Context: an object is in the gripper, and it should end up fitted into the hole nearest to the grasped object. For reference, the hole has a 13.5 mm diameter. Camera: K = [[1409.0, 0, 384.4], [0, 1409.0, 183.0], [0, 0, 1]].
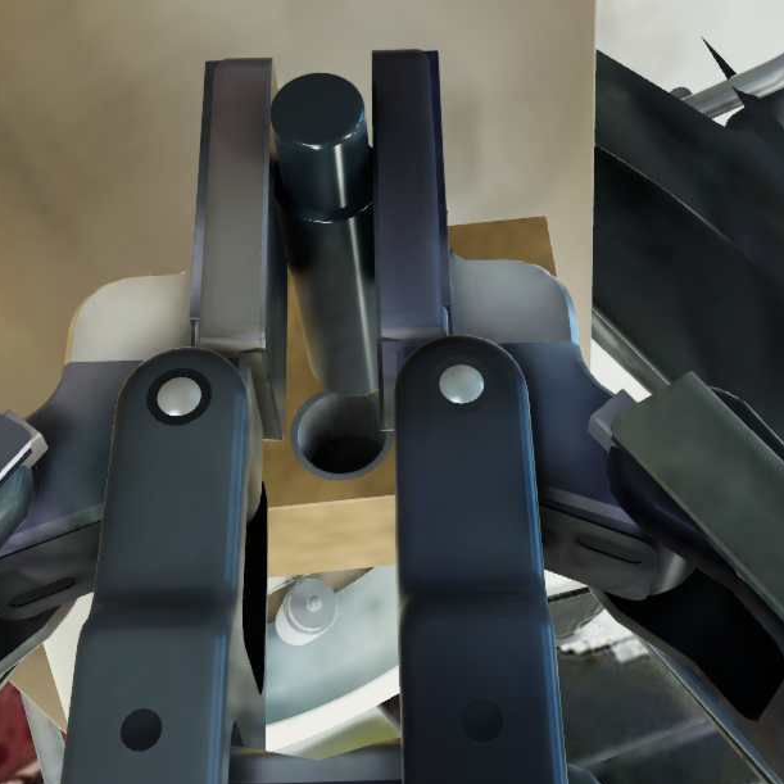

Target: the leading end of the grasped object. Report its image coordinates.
[354, 355]

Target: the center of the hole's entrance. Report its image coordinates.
[342, 432]

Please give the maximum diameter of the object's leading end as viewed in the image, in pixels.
91 px

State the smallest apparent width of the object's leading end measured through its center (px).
81 px

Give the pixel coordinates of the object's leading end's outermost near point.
[361, 396]

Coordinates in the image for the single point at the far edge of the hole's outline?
[335, 393]

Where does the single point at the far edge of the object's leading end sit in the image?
[347, 316]

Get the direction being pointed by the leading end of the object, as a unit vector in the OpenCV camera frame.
[0.05, 0.56, 0.83]

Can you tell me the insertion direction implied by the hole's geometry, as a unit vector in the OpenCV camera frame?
[0.06, 0.60, 0.80]

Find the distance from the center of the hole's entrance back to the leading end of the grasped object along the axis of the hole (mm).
30 mm

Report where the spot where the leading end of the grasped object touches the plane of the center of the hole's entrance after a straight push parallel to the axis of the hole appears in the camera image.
[370, 459]

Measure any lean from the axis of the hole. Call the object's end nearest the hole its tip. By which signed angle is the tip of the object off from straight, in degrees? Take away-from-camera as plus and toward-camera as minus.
+3°

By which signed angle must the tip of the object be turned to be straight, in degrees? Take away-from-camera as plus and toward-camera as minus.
-3°

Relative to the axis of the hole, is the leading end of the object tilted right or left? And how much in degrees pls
0°

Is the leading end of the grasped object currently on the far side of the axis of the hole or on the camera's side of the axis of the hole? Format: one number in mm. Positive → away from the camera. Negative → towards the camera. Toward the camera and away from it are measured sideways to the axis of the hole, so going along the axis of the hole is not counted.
-5

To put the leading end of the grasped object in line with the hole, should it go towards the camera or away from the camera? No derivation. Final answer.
Away

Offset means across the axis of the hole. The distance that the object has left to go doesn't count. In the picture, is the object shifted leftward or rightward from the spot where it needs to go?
It's shifted rightward.
